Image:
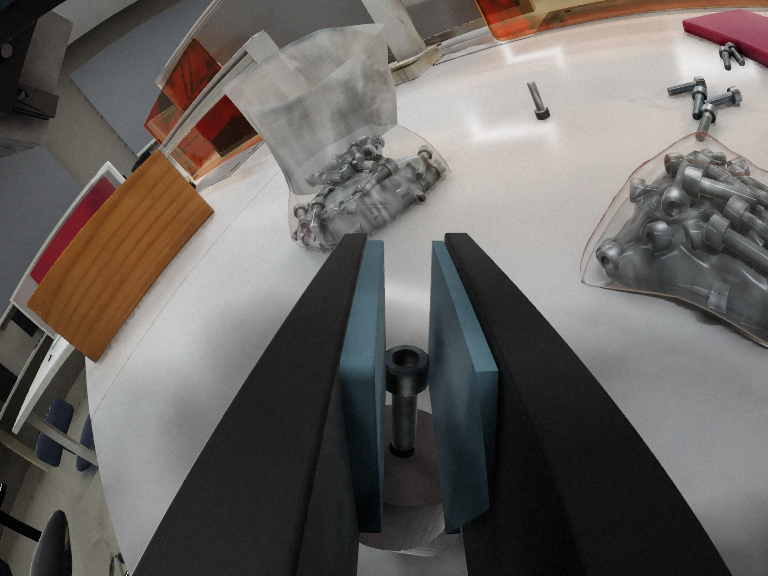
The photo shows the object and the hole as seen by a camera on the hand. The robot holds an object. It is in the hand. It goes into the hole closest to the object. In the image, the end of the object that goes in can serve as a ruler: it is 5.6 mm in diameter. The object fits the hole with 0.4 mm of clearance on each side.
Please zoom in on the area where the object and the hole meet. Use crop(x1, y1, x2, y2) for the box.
crop(350, 320, 520, 490)
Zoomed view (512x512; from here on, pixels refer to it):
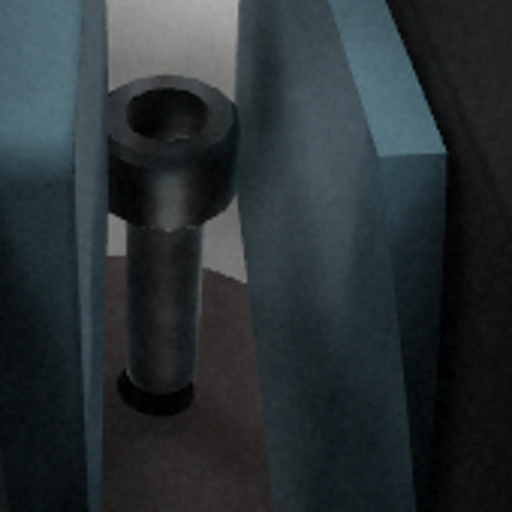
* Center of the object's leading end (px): (161, 370)
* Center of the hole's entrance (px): (155, 388)
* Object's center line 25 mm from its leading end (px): (167, 125)
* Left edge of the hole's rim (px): (116, 379)
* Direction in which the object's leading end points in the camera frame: [0.02, 0.89, 0.45]
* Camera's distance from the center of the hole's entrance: 9.2 cm
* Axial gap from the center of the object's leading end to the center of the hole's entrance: 2.3 mm
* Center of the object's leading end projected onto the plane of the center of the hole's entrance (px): (156, 390)
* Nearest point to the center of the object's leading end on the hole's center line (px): (160, 369)

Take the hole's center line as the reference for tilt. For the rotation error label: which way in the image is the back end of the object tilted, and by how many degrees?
Left, 8°

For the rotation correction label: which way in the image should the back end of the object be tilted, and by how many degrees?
Right, 8°

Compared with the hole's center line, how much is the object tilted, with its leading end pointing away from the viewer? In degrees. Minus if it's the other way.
8

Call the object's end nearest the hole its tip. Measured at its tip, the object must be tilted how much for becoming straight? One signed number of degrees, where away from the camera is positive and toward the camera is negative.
-8°
